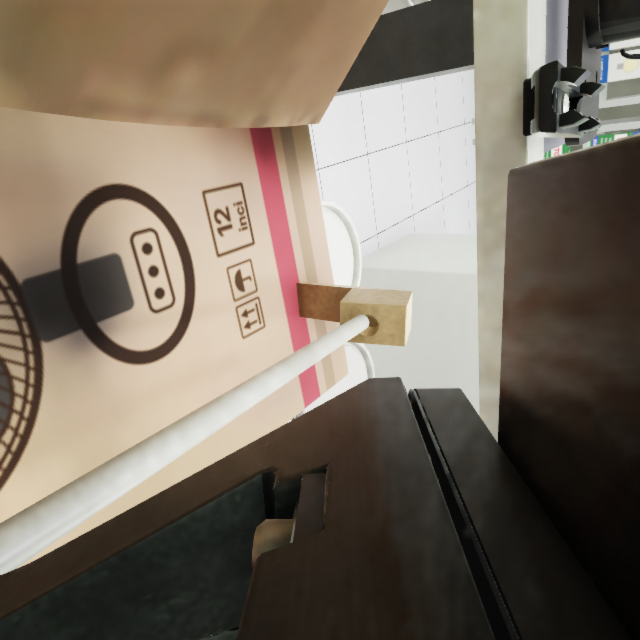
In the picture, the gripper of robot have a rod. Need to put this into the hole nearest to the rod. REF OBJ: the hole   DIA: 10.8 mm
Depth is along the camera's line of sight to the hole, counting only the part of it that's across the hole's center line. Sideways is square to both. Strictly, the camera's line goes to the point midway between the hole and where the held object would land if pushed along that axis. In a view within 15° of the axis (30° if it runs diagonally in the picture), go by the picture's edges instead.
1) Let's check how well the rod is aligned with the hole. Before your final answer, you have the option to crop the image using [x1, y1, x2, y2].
[320, 270, 420, 370]
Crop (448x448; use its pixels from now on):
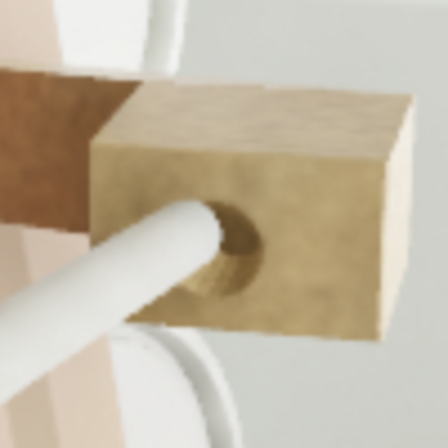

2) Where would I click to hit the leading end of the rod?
[187, 233]

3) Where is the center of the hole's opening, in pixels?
[213, 250]

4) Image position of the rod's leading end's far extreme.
[171, 261]

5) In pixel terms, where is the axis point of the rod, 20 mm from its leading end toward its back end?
[124, 273]

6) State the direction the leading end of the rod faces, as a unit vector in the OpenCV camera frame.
[0.39, -0.19, 0.90]

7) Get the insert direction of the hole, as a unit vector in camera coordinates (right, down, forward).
[0.26, -0.29, 0.92]

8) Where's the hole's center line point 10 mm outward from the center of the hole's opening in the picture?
[196, 278]

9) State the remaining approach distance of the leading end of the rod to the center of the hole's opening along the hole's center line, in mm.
2.5 mm

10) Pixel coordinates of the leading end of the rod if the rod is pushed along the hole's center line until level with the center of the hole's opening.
[192, 226]

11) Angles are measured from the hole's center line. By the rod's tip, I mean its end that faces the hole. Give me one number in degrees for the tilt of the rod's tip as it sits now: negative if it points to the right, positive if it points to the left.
-9.1°

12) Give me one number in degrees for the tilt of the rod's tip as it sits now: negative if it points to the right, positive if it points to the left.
-9.1°

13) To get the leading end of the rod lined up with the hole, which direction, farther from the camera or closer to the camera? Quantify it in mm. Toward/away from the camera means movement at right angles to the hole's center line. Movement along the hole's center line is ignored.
1.0 mm farther

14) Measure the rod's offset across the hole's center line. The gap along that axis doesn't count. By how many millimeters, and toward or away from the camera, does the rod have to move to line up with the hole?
1.0 mm away from the camera.

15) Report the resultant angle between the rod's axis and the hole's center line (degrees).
9.1
